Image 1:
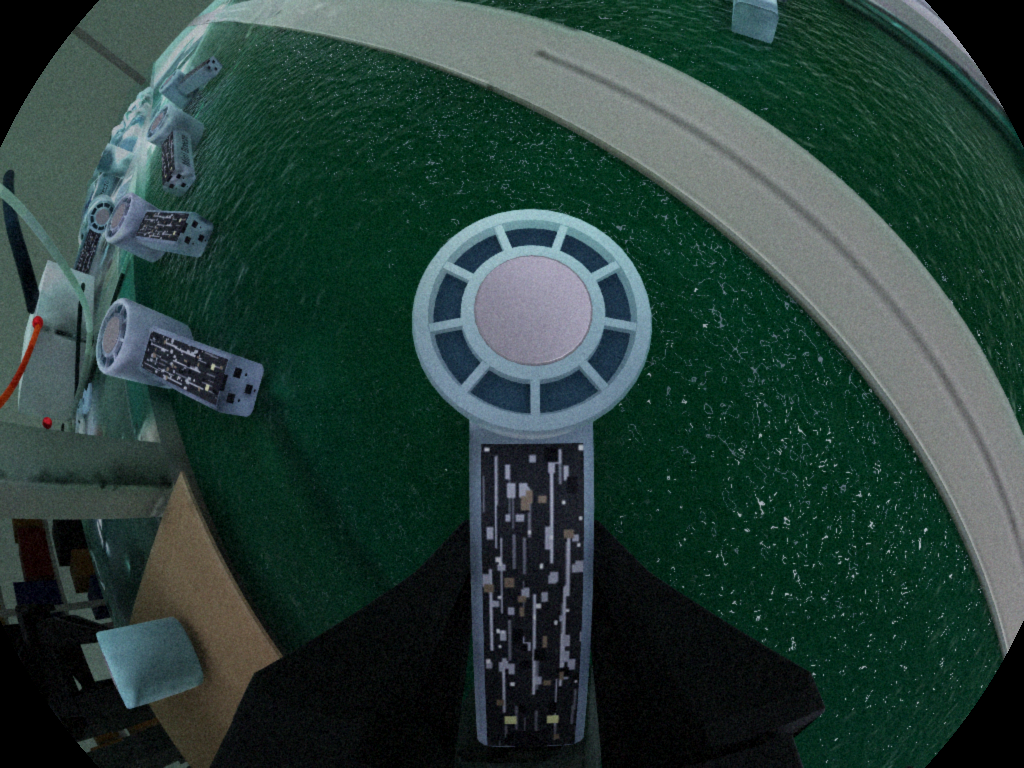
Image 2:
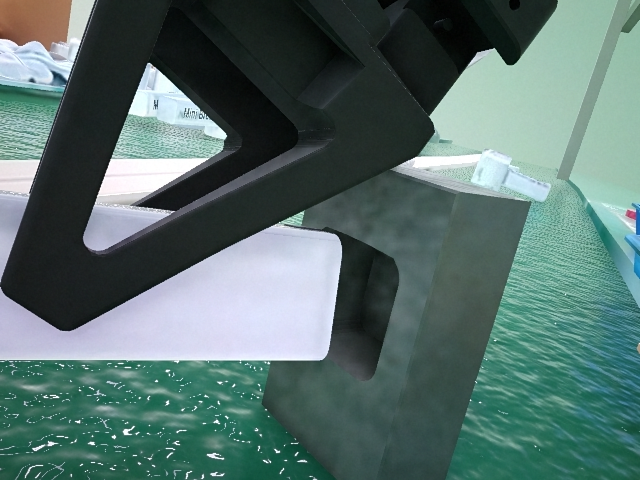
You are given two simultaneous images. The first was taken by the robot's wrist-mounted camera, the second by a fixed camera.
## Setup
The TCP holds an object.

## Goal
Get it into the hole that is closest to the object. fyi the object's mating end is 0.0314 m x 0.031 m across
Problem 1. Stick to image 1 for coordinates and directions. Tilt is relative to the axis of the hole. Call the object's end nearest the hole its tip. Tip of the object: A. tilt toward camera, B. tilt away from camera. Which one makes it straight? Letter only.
A
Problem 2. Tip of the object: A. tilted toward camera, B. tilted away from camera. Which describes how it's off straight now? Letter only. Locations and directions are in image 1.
B
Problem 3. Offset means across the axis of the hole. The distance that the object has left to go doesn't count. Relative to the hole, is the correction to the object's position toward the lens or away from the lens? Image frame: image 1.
Away from the lens
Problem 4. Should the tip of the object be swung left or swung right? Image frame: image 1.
It should be swung right.
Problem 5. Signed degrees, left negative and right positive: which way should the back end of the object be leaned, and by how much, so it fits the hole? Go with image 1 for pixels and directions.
-12°
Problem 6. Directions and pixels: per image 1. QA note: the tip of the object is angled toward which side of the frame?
Left
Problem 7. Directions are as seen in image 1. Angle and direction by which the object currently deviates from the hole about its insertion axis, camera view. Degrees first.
11° counterclockwise
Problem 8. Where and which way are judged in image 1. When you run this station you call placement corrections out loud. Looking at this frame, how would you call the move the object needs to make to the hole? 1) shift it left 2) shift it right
1
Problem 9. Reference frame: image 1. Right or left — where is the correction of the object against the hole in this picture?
Left
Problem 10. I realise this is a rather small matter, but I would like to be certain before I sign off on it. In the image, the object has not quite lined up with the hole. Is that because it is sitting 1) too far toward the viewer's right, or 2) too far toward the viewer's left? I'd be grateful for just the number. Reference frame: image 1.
1
